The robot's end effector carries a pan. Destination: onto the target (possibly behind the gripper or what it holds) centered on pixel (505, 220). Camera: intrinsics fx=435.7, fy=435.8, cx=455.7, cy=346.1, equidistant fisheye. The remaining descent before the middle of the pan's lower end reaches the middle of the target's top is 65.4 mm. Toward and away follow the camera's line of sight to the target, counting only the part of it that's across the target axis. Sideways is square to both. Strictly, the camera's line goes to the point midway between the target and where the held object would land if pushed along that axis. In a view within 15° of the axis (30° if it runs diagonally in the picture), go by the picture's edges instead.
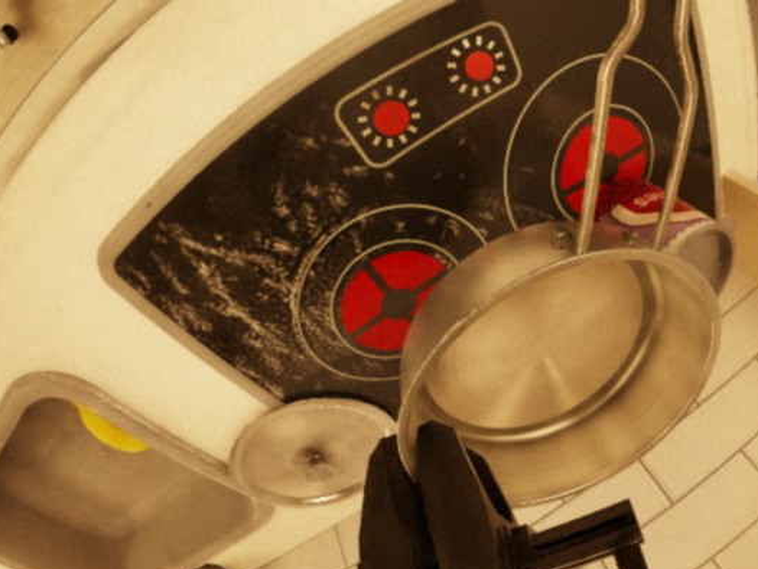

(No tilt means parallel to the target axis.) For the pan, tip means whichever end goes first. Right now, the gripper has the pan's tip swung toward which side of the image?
Right
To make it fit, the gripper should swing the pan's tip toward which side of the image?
Left
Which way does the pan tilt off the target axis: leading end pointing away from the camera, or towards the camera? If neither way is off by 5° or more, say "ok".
Away
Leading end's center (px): [539, 345]
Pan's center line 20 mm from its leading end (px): [565, 389]
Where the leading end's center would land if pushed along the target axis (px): [459, 251]
